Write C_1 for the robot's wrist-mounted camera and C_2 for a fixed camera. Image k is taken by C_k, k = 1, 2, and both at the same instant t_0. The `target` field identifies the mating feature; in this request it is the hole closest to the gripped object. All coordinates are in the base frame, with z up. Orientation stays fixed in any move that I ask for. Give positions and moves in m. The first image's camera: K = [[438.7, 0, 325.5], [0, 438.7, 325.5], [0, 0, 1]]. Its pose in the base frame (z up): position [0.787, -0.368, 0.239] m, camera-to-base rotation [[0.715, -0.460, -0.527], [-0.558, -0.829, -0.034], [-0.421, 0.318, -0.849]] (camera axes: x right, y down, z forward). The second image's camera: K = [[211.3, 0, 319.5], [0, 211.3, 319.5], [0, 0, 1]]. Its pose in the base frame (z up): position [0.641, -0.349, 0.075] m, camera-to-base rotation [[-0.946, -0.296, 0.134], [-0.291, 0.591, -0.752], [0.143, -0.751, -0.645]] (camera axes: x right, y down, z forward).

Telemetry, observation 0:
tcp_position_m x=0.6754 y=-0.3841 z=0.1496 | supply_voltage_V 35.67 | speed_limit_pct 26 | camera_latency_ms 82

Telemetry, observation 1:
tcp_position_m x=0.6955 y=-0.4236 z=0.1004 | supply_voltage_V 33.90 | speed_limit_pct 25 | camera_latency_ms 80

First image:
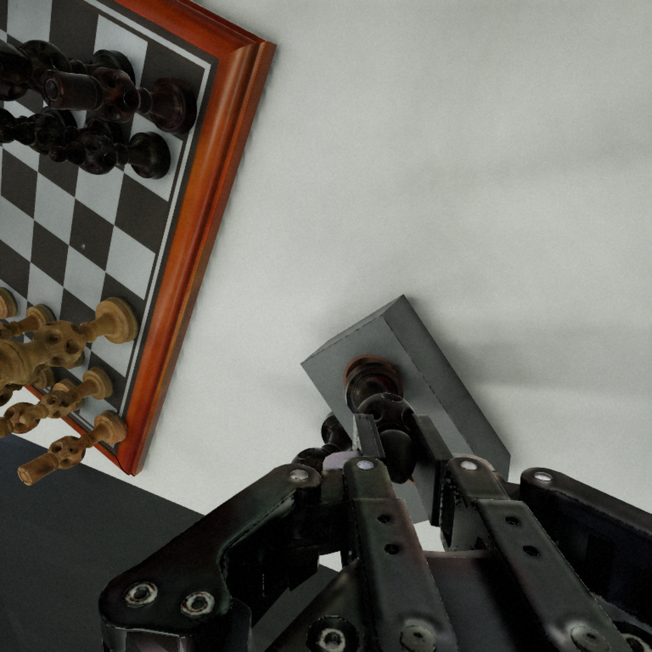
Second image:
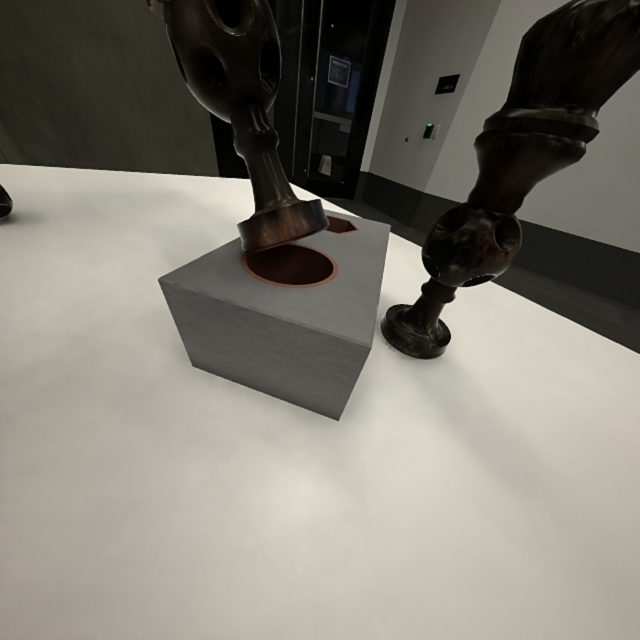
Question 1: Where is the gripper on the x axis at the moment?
0.6955 m

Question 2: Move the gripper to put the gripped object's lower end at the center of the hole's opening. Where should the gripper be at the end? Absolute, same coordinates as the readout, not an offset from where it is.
x=0.6934 y=-0.4226 z=0.0935

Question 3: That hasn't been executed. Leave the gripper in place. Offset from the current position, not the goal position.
x=0.0000 y=0.0000 z=0.0000
